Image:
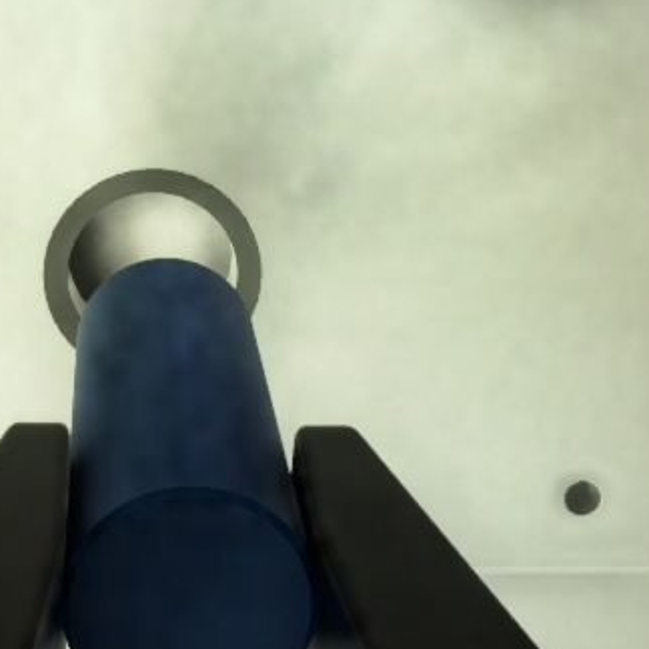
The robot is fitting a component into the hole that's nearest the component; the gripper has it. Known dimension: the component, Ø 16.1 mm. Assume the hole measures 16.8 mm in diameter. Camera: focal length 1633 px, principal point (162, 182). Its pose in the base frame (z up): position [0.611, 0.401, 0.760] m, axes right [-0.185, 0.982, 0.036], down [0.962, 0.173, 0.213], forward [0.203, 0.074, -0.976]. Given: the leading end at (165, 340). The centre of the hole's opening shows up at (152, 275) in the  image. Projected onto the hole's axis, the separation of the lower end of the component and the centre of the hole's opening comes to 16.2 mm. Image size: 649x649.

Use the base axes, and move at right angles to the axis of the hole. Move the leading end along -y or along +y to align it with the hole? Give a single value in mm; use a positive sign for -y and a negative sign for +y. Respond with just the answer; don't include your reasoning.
0.9
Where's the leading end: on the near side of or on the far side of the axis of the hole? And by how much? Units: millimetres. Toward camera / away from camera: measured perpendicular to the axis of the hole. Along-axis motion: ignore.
far side, 1.7 mm
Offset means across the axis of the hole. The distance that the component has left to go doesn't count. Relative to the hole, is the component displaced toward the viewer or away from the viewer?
Away from the viewer
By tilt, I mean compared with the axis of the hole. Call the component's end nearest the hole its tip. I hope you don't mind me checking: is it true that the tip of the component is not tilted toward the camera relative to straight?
No
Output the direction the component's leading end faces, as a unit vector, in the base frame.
[-0.03, 0.00, -1.00]
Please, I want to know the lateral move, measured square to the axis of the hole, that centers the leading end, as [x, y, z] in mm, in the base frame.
[-1.5, -0.9, 0.0]
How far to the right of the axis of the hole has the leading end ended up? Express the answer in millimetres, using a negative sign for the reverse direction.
0.5
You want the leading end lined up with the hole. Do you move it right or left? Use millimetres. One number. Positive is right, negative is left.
-0.5
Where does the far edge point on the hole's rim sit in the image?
(162, 356)
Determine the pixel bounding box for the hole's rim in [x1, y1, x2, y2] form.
[67, 192, 237, 356]
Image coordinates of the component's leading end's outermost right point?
(253, 330)
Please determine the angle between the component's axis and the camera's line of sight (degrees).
20°
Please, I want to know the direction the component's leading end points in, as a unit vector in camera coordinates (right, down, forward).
[-0.03, -0.25, 0.97]
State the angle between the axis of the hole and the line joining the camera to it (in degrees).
16°
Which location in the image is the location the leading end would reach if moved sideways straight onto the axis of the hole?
(158, 323)
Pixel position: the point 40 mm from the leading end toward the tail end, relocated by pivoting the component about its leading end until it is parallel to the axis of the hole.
(188, 524)
